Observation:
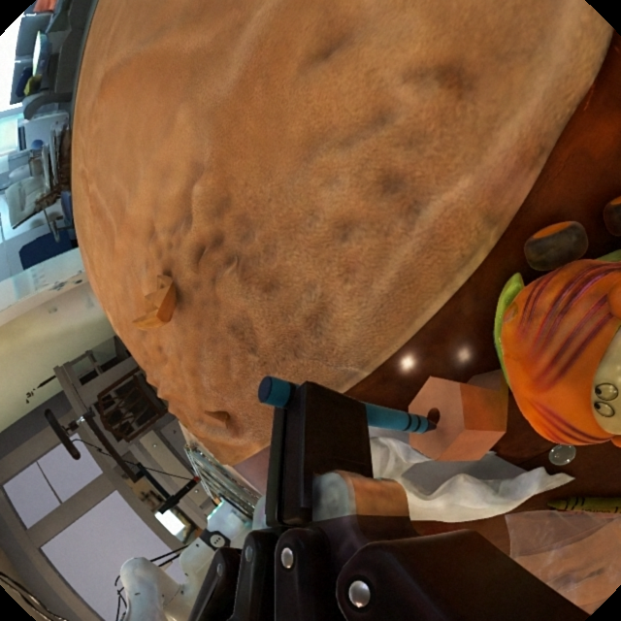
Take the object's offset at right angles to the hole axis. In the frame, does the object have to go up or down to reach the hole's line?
It has to go up in the frame.
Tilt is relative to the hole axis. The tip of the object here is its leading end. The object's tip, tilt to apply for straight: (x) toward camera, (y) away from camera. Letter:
x
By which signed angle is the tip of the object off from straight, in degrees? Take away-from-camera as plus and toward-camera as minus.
+15.1°
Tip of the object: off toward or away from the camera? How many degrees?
Away, 15.1°
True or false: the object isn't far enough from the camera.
True
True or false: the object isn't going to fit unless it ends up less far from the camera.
False
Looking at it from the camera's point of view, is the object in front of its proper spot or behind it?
front
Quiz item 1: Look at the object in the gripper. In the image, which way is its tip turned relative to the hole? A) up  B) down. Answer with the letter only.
B
